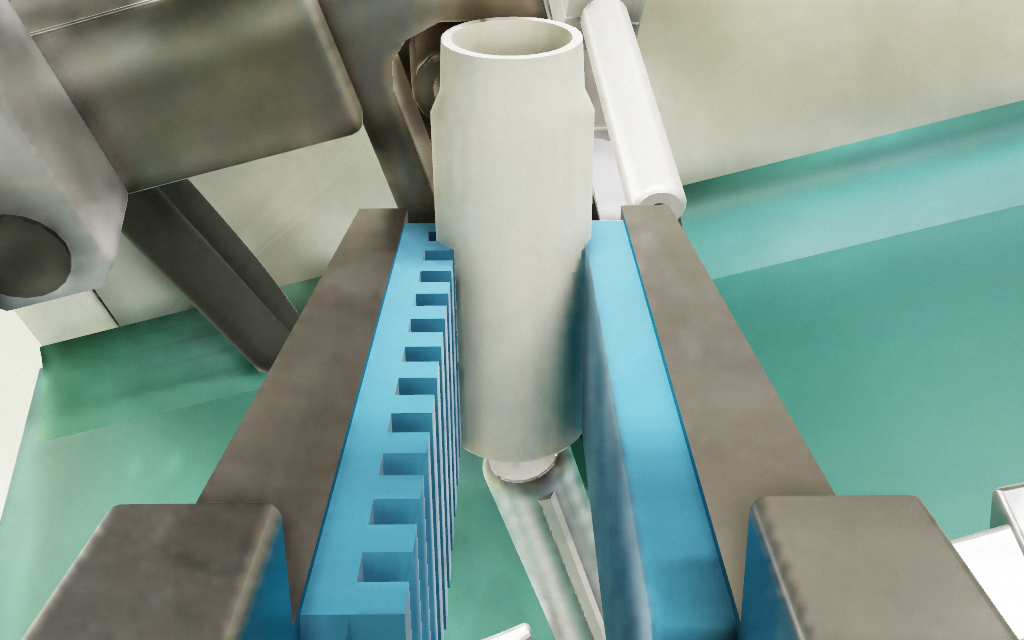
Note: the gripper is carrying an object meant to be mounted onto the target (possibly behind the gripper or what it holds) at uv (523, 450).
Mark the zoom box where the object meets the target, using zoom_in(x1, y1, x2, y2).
zoom_in(230, 110, 760, 640)
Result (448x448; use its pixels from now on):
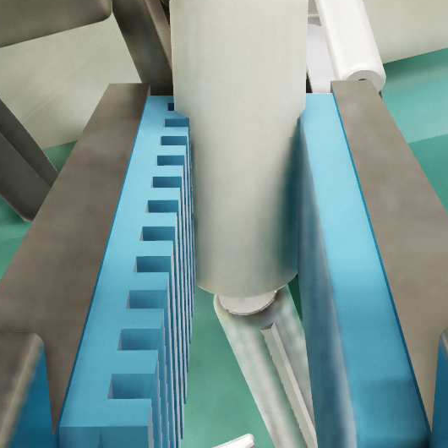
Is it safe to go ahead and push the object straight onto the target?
No. Swing the object's rear end 16.8 degrees left and 11.9 degrees closer to the camera, pivoting on its leading end. Then guide it straight on.
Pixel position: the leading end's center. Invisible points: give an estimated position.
(241, 264)
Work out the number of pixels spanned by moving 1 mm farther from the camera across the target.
8.2
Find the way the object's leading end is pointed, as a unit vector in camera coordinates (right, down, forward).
[0.01, 0.86, 0.51]
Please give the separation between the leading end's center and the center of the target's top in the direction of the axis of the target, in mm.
3.9 mm
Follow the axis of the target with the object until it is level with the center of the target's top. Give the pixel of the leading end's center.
(251, 289)
